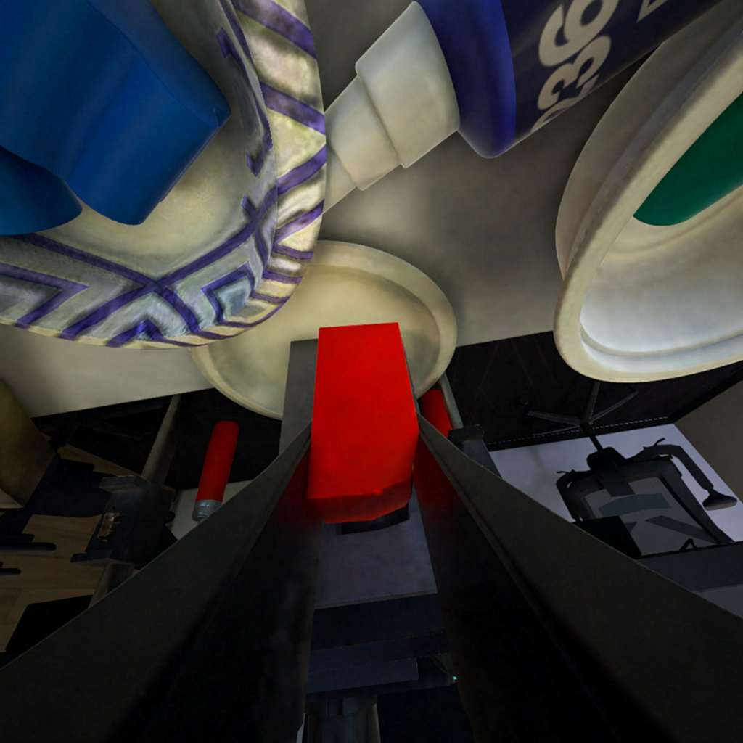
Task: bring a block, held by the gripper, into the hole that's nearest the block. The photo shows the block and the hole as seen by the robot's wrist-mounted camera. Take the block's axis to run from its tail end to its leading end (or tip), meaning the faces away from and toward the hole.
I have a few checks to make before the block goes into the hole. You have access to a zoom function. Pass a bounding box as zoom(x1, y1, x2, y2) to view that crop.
zoom(230, 300, 530, 600)
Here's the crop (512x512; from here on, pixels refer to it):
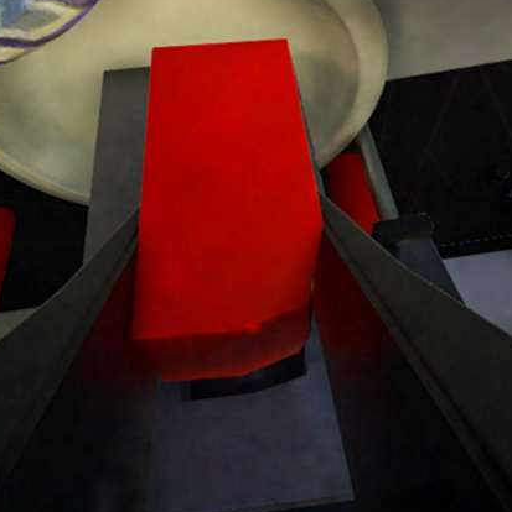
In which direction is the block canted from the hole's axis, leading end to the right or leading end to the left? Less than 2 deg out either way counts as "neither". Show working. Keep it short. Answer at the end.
Leading end at [233, 229]
20 mm back along its center line: [228, 181]
If it were straight, that would be at [227, 181]
The difference has a component of 1.3 px to the right
At about 5.3 px/mm, that's 1.3 / 5.3 = 0.2 mm
Its tail end leans asin(0.2 / 20) = 1° that way, so its leading end points to the left
Final answer: neither
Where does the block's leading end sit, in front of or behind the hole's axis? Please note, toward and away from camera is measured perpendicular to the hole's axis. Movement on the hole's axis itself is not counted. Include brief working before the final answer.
Leading end at [233, 229], hole at [238, 260]
Gap along the axis ≈ 22.0 mm
Pushed straight in, it lands at [238, 267]
Its miss has a component of 6.9 px toward the viewer
Scale that way ≈ 3.72 px/mm
Offset = 6.9 / 3.72 = 1.9 mm
Final answer: In front
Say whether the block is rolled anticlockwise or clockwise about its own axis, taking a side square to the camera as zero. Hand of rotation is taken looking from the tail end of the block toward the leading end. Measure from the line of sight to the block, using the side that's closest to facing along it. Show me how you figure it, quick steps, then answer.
Across its leading end, its midline runs from [168, 234] to [298, 224]
Square to the camera, that would run from [168, 236] to [298, 222]
So it's rolled about 2° clockwise
Final answer: Clockwise
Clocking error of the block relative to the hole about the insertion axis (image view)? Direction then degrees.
CW 2 deg
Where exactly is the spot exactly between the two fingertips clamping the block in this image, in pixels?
[226, 203]
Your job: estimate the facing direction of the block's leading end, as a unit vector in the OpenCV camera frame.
[0.03, 0.63, 0.78]
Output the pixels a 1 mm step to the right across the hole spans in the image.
3.9
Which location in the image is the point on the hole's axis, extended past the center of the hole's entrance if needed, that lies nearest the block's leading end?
[234, 221]
